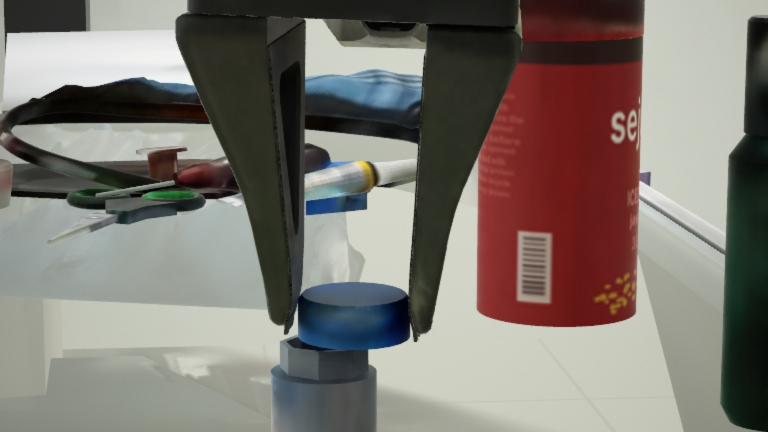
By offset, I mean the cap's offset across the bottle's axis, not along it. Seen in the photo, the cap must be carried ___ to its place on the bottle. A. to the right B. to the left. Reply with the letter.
B

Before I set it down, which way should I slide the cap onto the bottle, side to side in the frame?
Left

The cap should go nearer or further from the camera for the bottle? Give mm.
Further, 6.7 mm.

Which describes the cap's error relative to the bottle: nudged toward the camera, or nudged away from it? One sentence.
It's nudged toward the camera.
